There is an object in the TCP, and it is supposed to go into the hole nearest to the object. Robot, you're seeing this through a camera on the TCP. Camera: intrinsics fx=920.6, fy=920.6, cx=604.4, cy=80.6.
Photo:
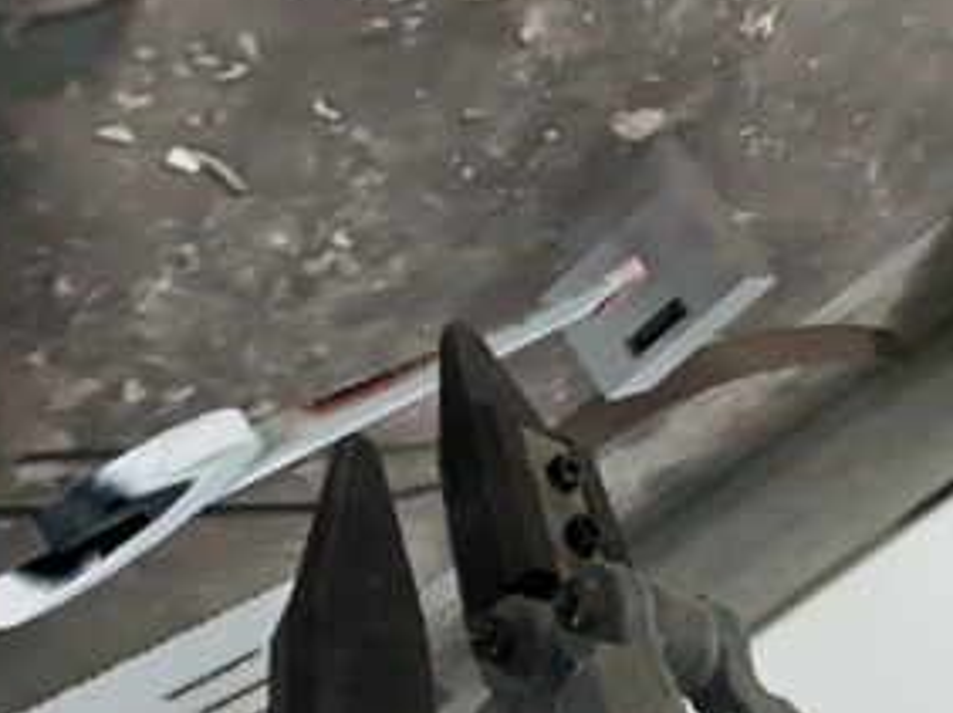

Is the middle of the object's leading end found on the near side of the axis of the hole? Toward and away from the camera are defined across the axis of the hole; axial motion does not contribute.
Yes
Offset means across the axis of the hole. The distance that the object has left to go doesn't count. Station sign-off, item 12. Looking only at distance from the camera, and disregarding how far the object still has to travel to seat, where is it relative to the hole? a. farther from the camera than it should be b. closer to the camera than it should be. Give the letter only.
b
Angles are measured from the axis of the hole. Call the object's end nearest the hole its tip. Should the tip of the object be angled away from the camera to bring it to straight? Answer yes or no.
no
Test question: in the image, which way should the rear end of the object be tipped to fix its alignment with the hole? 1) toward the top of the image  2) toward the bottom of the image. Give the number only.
1
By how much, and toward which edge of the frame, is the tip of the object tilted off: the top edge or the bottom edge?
8° toward the top edge
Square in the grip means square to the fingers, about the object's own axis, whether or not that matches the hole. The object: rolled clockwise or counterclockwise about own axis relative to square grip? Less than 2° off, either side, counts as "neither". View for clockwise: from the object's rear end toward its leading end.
Clockwise
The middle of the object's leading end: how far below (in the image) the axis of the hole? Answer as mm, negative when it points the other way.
-15
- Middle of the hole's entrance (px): (655, 327)
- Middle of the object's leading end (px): (623, 283)
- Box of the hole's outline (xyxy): [626, 299, 685, 356]
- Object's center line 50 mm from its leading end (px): (572, 307)
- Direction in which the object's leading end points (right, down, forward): [0.30, 0.08, 0.95]
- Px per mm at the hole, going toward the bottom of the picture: 2.9
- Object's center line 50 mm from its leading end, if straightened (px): (549, 284)
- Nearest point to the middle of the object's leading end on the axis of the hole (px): (614, 332)
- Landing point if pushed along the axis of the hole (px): (663, 283)
